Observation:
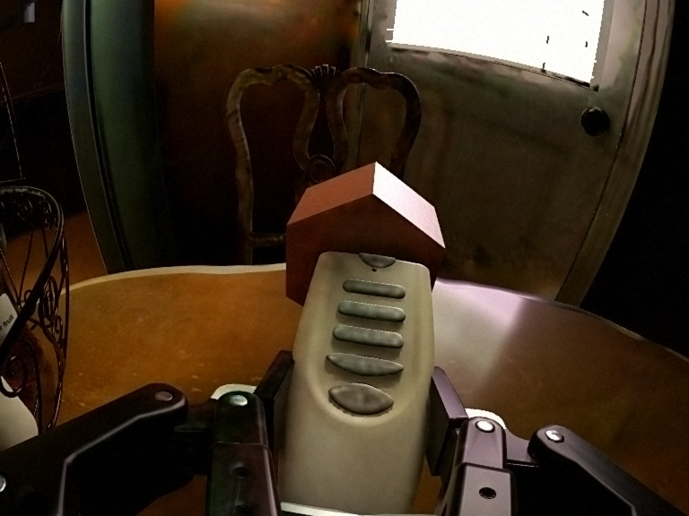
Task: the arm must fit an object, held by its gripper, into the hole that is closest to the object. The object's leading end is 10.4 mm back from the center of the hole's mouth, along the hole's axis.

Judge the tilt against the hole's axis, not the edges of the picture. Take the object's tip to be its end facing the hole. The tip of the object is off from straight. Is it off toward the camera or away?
toward

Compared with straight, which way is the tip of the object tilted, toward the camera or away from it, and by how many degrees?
Toward the camera, 15.1°

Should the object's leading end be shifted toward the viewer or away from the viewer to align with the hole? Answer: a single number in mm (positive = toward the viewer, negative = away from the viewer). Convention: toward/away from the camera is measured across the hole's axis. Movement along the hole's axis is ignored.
-11.3

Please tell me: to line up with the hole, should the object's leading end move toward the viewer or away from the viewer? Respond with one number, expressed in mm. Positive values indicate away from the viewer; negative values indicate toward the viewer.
11.3

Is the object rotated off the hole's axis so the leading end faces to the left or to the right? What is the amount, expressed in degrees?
right, 0.8°

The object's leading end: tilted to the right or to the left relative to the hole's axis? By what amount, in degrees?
right, 0.8°

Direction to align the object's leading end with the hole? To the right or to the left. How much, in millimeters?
left, 5.7 mm

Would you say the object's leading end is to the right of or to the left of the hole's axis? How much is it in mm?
right, 5.7 mm
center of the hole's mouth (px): [360, 275]
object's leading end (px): [373, 269]
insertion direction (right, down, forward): [0.11, -0.54, 0.83]
